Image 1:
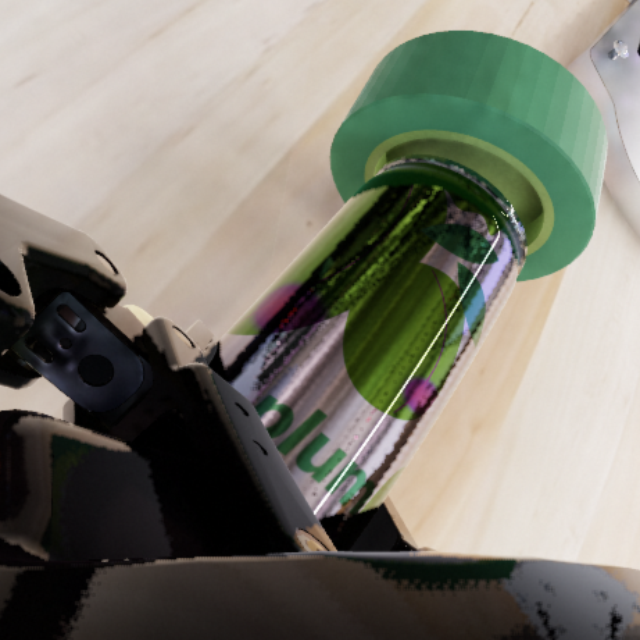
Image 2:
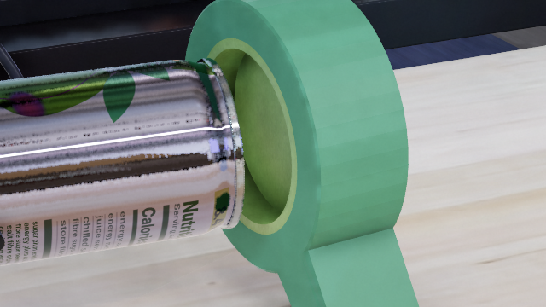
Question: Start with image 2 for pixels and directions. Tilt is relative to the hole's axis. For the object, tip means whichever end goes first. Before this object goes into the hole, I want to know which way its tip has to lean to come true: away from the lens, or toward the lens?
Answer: Away from the lens

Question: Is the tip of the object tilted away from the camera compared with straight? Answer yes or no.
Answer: no

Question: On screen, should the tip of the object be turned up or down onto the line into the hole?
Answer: up

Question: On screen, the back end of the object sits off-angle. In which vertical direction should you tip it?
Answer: Down

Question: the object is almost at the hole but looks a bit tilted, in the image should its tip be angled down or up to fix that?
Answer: its tip should be angled up.
